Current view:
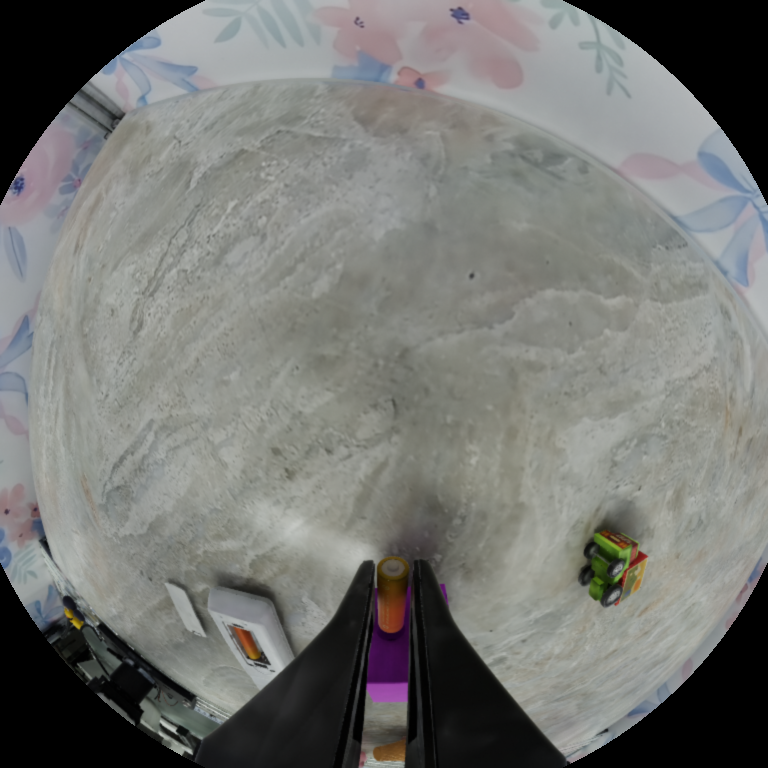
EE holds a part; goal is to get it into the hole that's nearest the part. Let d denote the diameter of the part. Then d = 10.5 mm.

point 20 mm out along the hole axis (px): (388, 608)

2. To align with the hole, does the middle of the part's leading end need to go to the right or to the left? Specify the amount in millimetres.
left, 0.5 mm

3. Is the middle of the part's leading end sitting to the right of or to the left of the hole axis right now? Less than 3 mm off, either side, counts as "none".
none

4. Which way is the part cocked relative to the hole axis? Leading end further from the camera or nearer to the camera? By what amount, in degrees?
further, 1°
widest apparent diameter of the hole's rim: 30 px
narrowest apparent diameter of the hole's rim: 23 px
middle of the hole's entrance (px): (390, 628)
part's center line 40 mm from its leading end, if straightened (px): (384, 571)
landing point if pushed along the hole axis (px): (392, 632)
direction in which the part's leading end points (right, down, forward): [0.00, 0.96, 0.29]
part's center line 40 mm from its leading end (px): (392, 572)

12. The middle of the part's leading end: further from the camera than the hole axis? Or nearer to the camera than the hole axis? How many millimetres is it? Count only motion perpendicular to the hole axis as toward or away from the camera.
nearer, 2.1 mm

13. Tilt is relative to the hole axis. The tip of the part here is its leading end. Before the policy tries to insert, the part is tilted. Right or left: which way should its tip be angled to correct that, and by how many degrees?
Right, 4 degrees

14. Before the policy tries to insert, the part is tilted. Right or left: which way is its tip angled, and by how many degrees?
Left, 4 degrees
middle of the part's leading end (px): (391, 623)
